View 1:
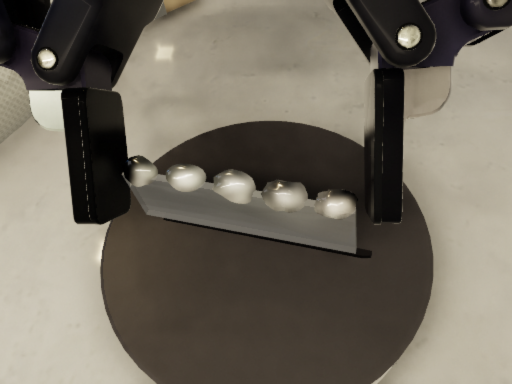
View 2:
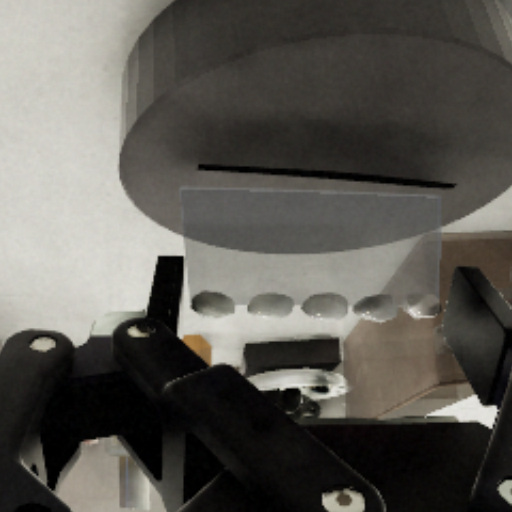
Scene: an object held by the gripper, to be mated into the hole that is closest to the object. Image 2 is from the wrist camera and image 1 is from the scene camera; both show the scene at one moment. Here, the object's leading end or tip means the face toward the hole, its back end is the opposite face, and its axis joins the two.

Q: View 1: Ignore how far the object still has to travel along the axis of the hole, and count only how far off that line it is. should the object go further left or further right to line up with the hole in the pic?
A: further right
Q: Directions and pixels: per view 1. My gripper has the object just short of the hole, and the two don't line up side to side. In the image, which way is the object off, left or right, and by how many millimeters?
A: Left, 5.4 mm
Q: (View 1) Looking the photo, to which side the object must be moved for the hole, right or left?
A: Right
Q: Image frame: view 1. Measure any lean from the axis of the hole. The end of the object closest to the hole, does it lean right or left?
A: It leans right.
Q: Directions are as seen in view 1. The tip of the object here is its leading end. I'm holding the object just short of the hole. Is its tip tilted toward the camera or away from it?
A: Away from the camera.
